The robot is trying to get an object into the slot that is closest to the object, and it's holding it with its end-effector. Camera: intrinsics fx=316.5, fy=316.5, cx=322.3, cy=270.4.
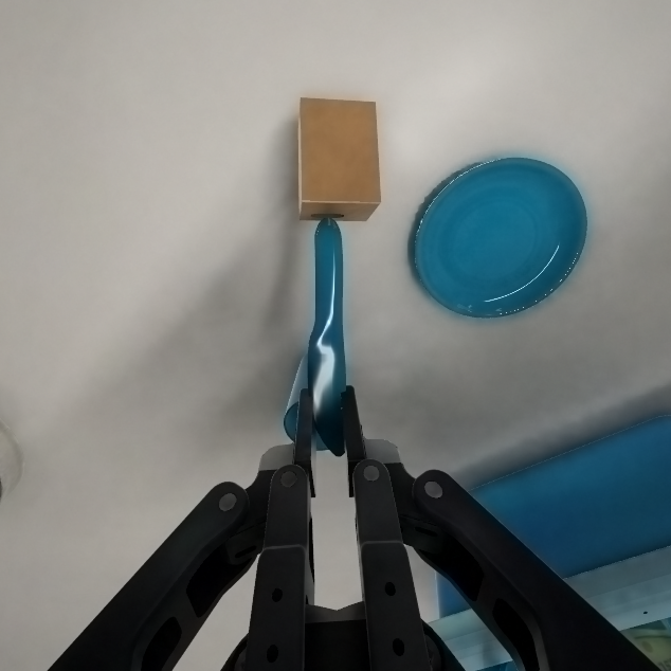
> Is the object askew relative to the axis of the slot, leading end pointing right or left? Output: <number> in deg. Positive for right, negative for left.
+0.8

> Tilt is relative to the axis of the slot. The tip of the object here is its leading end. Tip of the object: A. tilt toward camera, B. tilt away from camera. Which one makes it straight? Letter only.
B

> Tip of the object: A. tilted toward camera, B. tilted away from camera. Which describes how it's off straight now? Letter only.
A
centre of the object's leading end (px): [327, 218]
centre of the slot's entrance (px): [327, 215]
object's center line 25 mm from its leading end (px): [328, 276]
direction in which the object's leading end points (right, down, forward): [-0.01, -1.00, -0.04]

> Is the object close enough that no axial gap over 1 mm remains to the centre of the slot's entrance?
yes
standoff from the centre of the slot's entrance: 0.8 mm
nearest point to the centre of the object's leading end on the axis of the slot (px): [327, 217]
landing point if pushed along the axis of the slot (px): [327, 216]
